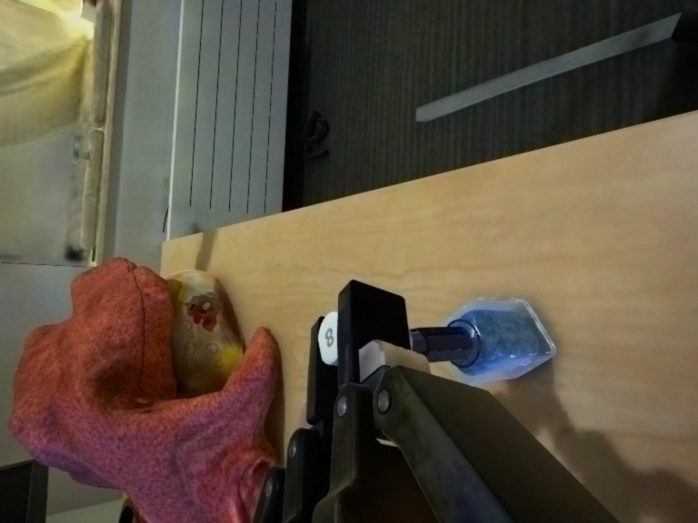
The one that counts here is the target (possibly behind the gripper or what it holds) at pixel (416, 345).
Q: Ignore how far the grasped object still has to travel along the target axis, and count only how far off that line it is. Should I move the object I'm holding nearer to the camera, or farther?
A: I should move it nearer.
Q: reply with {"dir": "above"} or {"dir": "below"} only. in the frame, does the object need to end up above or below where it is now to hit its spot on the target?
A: {"dir": "below"}
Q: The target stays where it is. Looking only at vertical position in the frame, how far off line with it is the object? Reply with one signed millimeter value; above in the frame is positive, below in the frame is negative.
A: +0.9 mm
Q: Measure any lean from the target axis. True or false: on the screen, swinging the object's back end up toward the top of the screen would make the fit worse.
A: True
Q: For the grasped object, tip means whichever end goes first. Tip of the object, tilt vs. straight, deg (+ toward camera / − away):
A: 3.1°
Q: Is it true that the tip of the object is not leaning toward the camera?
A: No
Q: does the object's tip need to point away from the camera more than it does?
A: yes
